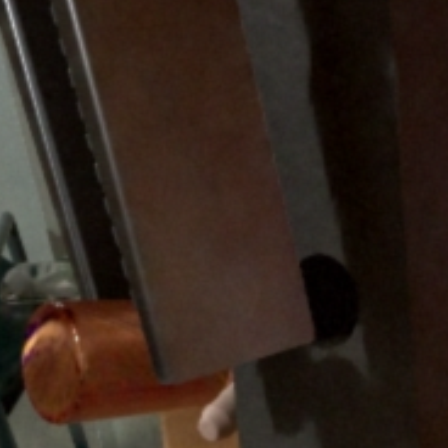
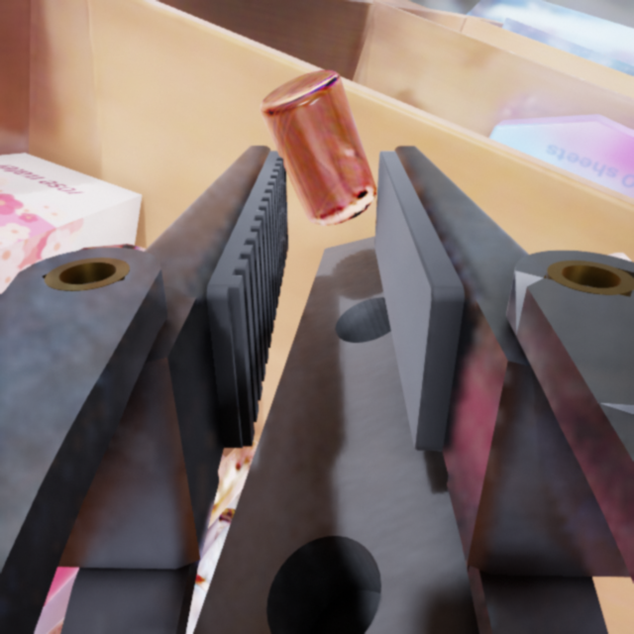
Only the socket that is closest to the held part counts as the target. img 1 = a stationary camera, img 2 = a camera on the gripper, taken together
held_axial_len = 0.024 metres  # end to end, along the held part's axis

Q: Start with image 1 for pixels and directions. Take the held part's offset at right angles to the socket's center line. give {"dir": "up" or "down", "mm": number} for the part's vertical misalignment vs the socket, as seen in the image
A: {"dir": "down", "mm": 3.8}
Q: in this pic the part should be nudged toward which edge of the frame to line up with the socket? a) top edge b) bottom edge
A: a
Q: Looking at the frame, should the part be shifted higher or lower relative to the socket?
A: Higher
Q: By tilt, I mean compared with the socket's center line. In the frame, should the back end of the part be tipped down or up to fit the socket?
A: down
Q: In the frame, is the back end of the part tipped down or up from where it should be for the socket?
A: up
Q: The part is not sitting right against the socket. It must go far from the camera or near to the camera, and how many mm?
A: Near to the camera, by 2.7 mm.
